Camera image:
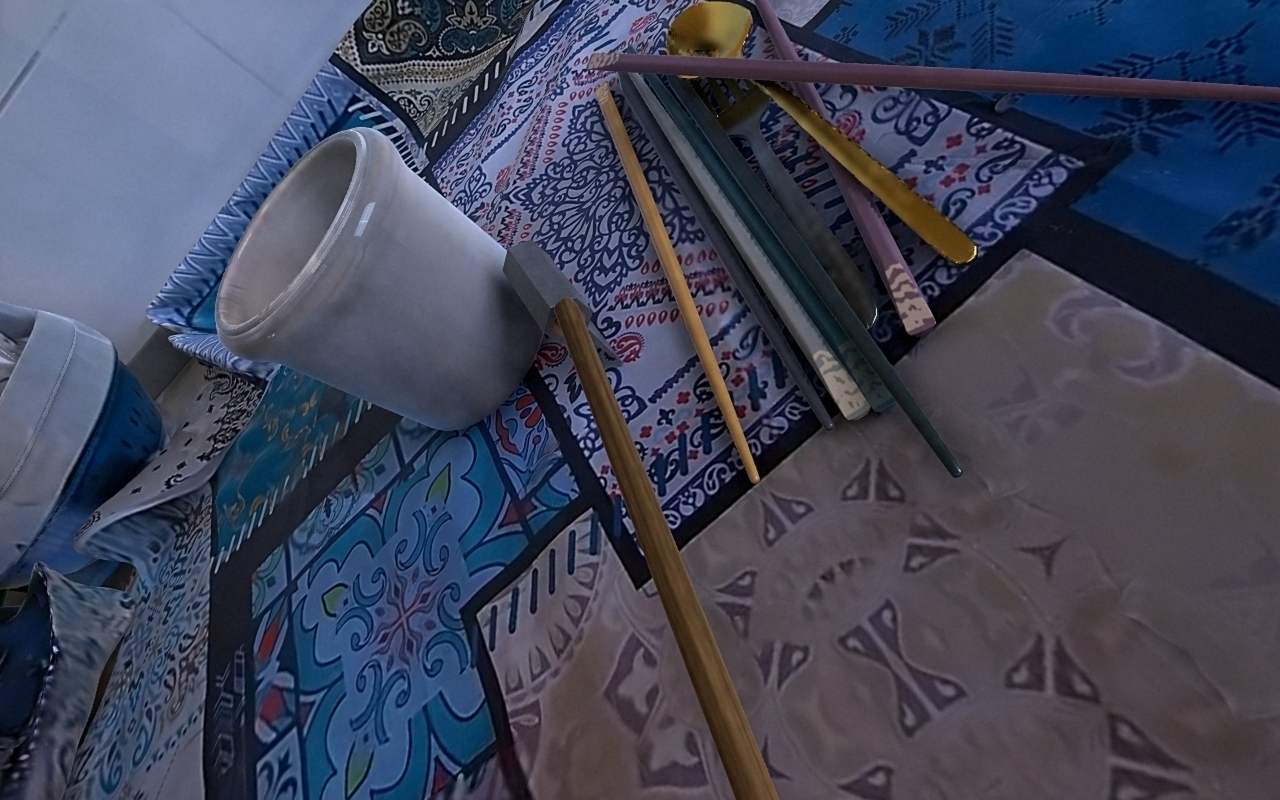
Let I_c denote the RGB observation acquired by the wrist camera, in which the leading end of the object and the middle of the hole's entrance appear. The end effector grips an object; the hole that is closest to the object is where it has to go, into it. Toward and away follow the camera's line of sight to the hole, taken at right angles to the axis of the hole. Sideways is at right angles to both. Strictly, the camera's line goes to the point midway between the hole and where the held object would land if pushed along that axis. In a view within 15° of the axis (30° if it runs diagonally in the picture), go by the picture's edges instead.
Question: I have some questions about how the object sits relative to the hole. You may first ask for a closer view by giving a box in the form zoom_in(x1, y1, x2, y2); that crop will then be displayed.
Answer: zoom_in(500, 230, 640, 370)
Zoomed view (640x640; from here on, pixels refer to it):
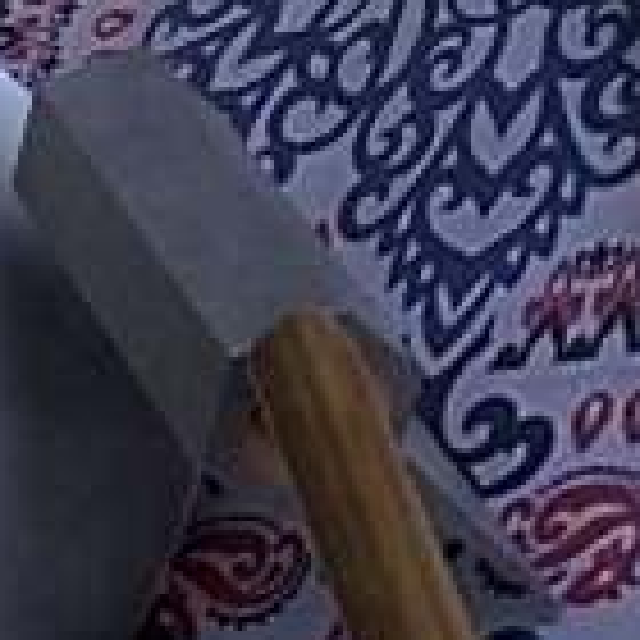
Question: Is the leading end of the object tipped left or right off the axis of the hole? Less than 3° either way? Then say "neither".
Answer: Right
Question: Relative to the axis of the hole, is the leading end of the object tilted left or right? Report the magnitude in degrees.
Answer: 9° right
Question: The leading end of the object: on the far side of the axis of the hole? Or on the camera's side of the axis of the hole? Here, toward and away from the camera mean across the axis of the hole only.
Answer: Camera's side
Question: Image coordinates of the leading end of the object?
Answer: [298, 348]
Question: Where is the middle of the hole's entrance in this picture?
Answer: [313, 420]
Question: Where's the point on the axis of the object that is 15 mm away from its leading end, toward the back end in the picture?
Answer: [346, 472]
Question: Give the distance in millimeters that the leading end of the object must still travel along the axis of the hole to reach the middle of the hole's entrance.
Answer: 3.4 mm
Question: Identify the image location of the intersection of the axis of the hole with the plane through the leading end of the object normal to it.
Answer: [330, 444]
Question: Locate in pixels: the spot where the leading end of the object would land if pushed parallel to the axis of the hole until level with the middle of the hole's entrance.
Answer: [281, 324]
